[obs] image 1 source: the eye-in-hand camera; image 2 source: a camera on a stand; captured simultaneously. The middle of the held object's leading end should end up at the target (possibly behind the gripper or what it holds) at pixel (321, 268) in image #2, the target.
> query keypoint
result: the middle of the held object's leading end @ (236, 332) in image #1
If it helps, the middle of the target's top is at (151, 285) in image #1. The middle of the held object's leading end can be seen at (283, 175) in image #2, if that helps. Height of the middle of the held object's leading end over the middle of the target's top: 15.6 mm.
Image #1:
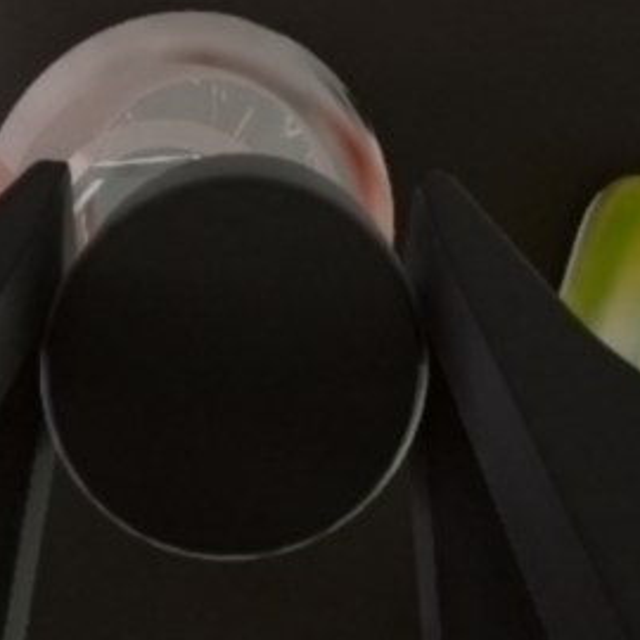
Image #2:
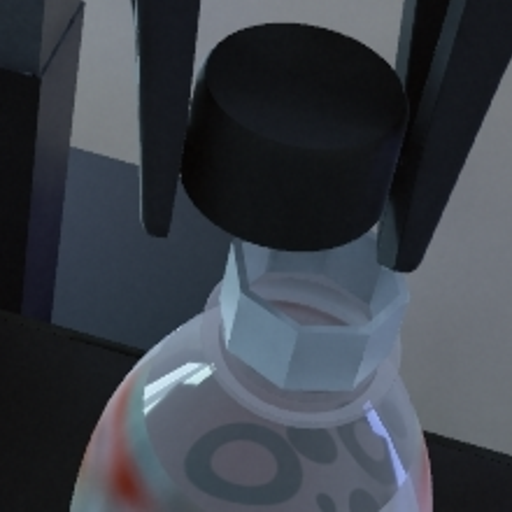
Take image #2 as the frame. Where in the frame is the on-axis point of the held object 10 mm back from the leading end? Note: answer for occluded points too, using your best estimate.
(296, 119)
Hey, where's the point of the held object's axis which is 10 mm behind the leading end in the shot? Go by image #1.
(234, 361)
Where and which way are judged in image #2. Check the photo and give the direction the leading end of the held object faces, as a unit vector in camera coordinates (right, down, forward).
[-0.12, 0.79, 0.60]
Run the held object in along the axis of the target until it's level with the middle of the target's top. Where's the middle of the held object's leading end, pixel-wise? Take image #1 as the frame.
(236, 306)
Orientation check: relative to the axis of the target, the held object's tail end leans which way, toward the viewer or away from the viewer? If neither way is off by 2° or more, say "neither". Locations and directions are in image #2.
away
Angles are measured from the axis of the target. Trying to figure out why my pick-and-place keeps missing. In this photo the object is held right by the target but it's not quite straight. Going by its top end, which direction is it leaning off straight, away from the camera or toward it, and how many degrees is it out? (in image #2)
Away from the camera, 4°
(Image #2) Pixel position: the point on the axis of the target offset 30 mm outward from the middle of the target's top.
(364, 114)
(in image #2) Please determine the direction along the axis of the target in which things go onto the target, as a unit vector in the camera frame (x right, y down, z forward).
[-0.11, 0.75, 0.65]
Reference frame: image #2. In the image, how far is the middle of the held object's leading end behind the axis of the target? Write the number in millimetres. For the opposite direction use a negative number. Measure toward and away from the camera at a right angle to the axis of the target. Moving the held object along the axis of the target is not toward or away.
0.3
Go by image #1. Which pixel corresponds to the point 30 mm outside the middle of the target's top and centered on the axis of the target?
(123, 336)
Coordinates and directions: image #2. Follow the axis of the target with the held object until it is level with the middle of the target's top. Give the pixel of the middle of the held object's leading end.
(264, 251)
